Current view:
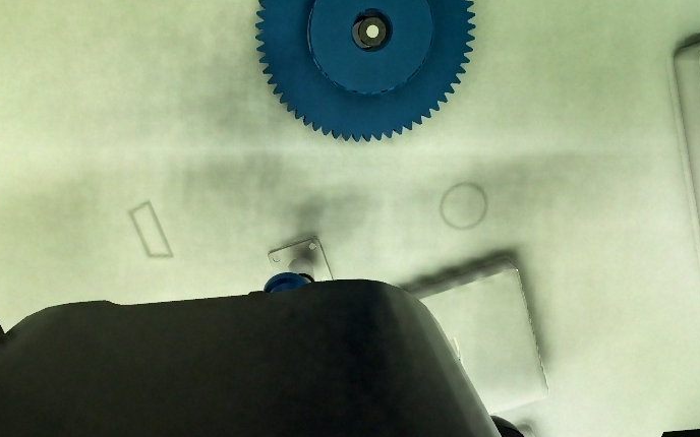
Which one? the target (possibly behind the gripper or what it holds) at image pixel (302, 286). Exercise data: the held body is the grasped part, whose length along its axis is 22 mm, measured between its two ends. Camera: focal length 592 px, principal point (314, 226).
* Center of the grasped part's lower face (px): (287, 293)
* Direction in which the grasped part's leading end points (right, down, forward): [-0.03, -0.38, 0.92]
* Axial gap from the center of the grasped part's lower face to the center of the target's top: 4.9 mm
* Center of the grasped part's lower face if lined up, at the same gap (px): (302, 292)
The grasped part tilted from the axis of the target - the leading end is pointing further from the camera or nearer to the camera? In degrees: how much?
6.7 degrees nearer
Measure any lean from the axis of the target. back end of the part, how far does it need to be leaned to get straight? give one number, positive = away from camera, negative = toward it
-6.7°
